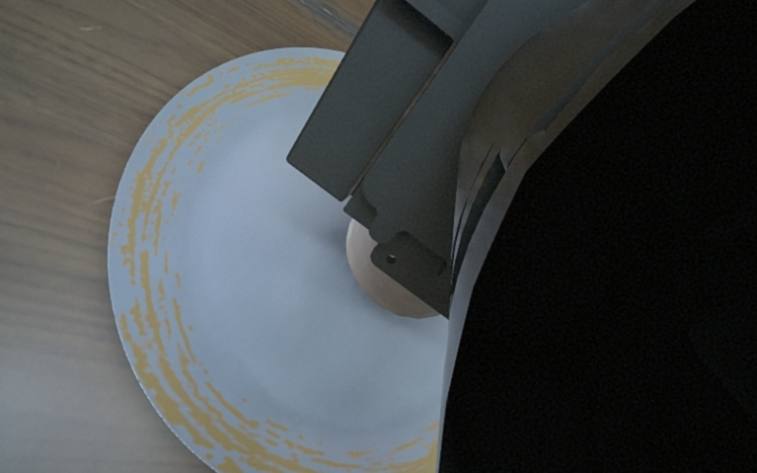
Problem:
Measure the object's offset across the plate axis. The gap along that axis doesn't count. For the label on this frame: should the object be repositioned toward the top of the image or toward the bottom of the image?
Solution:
Top

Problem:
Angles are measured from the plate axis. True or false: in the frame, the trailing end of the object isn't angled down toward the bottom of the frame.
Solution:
True

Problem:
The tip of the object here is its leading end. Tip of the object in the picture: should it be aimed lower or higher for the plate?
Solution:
higher

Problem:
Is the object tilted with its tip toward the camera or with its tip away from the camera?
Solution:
It's tilted 3° with its tip away from the camera.

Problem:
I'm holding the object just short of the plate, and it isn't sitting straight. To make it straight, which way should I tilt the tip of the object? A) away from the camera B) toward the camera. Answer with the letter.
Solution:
B

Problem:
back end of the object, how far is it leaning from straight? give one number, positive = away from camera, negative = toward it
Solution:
-3°
